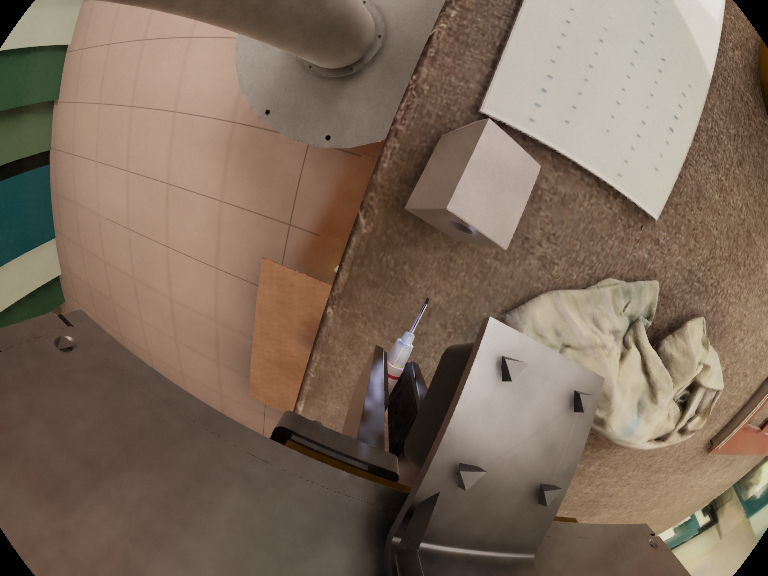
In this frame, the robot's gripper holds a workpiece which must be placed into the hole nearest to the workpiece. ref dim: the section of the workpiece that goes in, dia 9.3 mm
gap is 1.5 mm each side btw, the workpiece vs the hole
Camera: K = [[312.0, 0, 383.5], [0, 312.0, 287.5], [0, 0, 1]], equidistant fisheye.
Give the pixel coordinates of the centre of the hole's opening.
(460,227)
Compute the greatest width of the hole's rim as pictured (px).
28
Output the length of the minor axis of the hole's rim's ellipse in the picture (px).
6
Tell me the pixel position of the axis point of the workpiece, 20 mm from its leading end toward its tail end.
(409,335)
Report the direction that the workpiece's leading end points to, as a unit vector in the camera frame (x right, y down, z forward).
[0.45, -0.89, -0.06]
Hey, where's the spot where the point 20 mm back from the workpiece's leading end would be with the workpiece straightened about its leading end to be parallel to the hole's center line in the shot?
(409,335)
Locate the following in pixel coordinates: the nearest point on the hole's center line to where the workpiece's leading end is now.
(426,297)
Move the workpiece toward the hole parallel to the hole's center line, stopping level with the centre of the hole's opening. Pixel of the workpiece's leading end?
(460,232)
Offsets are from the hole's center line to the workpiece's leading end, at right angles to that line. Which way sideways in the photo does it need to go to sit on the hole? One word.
left
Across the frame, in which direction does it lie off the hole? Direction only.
right
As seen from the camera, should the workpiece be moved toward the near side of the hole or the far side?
near
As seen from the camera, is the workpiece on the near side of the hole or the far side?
far
